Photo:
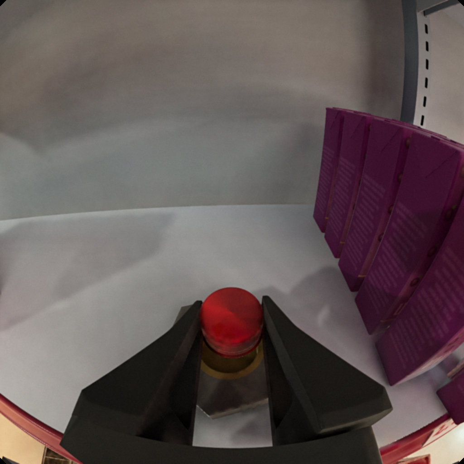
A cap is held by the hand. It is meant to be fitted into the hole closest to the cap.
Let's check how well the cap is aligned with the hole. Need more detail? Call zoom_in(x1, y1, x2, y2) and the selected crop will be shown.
zoom_in(140, 270, 270, 400)
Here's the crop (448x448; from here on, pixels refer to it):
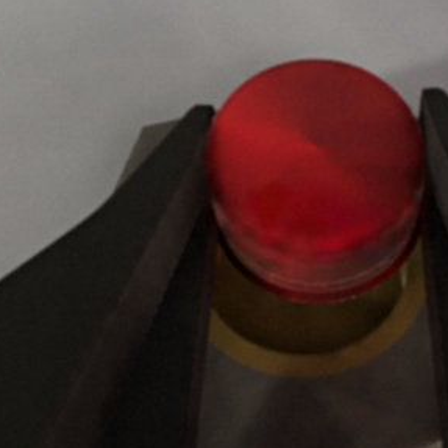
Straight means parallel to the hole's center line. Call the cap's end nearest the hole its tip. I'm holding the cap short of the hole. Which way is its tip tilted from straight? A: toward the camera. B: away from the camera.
B
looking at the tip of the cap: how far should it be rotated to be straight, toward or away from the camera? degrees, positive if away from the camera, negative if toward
-9°
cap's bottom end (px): [318, 204]
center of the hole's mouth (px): [303, 261]
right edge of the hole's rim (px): [406, 251]
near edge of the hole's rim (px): [310, 354]
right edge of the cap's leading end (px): [423, 194]
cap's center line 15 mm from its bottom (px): [316, 165]
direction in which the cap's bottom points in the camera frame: [0.02, 0.73, 0.69]
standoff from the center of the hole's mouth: 20 mm
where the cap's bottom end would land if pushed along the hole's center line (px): [321, 260]
